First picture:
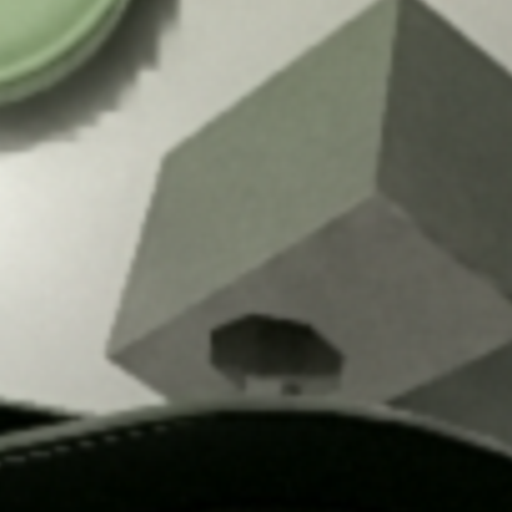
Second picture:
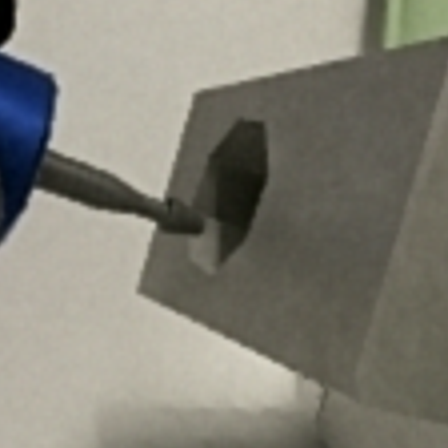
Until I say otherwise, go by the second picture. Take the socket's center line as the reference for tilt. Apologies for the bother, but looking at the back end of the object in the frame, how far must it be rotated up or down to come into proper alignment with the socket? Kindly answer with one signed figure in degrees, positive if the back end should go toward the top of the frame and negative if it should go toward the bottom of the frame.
-2.0°

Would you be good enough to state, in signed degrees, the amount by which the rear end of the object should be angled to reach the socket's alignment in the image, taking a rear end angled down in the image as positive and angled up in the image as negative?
+2.0°

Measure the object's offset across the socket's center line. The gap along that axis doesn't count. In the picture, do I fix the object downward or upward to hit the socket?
Fix it upward in the picture.

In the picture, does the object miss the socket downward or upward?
It misses downward in the picture.

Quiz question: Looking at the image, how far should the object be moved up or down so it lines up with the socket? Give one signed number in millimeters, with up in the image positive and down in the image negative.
+4.0 mm
